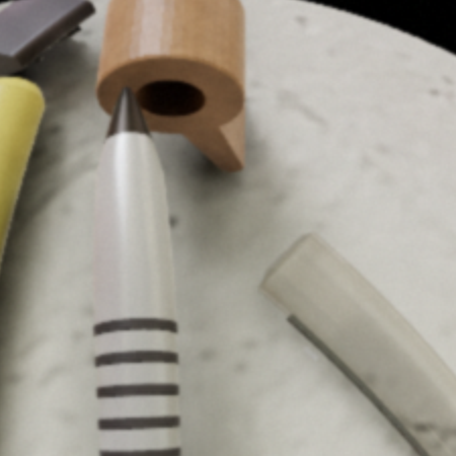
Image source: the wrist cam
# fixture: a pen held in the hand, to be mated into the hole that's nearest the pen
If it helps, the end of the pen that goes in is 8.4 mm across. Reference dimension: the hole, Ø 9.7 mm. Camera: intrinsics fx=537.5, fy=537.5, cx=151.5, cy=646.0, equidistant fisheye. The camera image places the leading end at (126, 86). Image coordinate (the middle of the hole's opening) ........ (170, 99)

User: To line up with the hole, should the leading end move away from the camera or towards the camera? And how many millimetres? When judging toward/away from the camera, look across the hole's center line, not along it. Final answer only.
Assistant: Away, 5 mm
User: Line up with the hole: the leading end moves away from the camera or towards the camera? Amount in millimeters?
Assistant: Away, 5 mm
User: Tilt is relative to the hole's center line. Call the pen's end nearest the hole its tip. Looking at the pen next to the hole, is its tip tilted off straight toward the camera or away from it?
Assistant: Its tip is tilted off toward the camera.
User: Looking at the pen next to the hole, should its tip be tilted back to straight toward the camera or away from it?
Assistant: Its tip should be tilted back away from the camera.
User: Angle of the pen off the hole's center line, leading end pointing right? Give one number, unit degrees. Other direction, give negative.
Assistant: -5
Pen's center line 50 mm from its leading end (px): (138, 429)
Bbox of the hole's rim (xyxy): [135, 80, 205, 116]
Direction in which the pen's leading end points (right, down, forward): [-0.03, -0.90, -0.43]
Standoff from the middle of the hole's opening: 2 mm
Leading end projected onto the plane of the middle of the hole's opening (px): (127, 78)
